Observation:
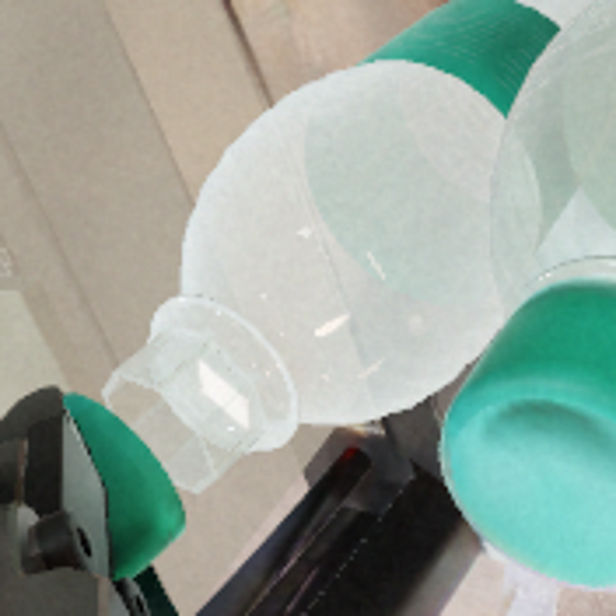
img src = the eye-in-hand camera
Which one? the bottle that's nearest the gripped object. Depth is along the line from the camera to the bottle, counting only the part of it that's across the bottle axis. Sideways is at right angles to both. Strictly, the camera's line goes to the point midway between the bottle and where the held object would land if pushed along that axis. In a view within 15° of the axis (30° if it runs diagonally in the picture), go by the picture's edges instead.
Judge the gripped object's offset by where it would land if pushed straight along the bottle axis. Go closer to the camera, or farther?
Closer.
